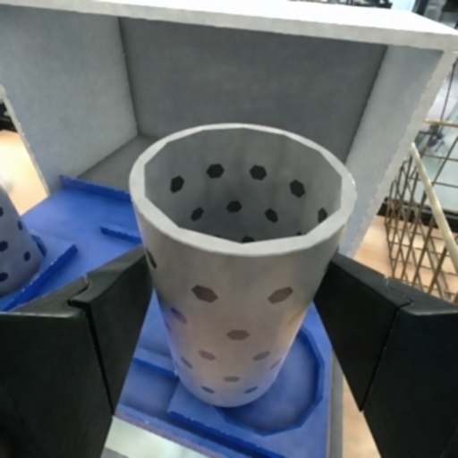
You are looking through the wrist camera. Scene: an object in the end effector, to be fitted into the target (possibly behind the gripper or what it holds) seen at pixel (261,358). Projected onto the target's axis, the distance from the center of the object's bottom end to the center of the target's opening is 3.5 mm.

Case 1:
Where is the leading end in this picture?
(227, 344)
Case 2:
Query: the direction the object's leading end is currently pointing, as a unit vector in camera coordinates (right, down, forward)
[-0.04, 0.71, 0.70]
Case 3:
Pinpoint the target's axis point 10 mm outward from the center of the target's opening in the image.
(263, 350)
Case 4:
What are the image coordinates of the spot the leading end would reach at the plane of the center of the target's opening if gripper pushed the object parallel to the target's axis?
(227, 347)
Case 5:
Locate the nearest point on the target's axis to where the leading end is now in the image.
(261, 355)
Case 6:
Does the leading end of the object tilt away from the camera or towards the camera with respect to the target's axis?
away
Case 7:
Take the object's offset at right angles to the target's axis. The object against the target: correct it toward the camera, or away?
toward the camera
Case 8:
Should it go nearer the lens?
Yes
